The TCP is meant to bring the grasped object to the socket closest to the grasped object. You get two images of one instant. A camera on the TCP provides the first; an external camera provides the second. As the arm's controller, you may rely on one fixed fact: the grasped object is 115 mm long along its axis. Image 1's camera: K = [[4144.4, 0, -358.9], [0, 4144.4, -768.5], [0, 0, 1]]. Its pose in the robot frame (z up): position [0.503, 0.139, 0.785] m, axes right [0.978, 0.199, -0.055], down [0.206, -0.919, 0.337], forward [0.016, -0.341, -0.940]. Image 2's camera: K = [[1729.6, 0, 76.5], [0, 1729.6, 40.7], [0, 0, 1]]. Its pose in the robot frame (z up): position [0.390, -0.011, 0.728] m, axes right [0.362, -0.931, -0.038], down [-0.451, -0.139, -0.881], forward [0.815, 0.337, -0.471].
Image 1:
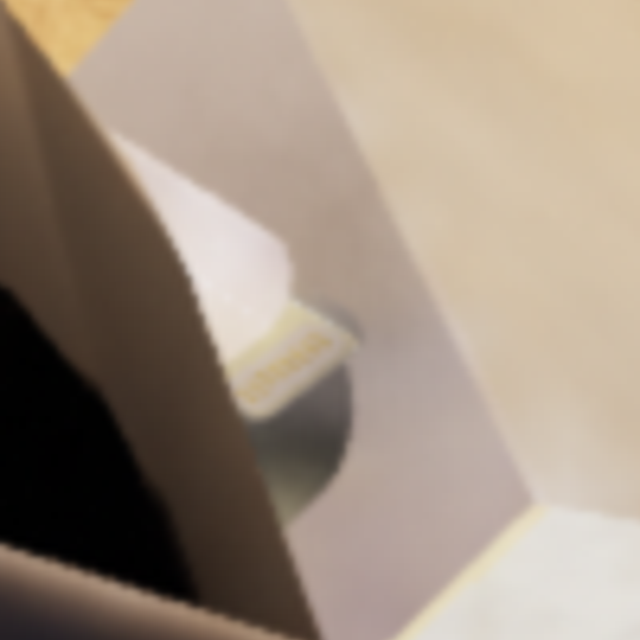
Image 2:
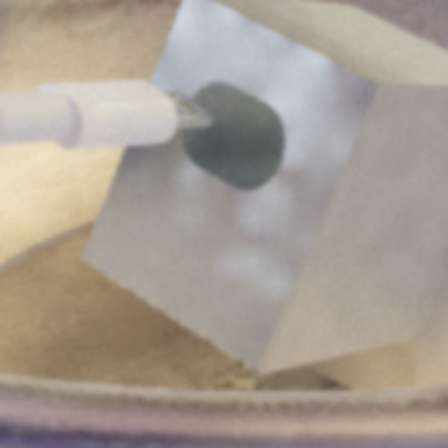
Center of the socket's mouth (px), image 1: x=246, y=429
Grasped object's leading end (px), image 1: x=313, y=374
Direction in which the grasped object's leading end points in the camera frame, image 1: [0.70, 0.52, 0.49]
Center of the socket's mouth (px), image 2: x=232, y=135
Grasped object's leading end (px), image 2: x=196, y=108
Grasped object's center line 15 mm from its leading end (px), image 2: x=89, y=113
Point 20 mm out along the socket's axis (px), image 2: x=127, y=136
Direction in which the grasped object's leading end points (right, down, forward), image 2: [0.77, -0.01, 0.63]
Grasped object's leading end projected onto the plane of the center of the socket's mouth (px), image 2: x=199, y=108
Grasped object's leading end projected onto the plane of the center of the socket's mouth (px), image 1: x=323, y=376
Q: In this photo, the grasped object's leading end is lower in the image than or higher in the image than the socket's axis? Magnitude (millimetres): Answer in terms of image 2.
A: 3 mm higher
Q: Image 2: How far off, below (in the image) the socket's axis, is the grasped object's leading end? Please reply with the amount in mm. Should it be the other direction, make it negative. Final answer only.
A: -3
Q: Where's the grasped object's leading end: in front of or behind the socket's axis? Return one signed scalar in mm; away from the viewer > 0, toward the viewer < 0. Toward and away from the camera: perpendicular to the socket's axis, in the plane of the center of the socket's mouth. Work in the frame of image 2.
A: 4
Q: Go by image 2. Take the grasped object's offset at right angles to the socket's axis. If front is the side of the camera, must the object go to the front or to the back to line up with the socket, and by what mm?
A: To the front, 4 mm.
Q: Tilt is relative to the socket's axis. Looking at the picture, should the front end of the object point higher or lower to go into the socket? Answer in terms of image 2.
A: lower
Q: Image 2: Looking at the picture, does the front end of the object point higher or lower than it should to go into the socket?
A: higher
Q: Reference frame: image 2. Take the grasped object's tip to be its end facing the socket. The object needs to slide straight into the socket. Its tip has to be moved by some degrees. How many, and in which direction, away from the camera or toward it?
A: 15 degrees, away from the camera.
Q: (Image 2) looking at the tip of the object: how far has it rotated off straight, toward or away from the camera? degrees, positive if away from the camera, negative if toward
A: -15°
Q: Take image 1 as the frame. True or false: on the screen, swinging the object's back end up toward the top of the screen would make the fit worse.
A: True
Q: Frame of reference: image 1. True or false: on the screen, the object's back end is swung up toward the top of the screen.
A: True
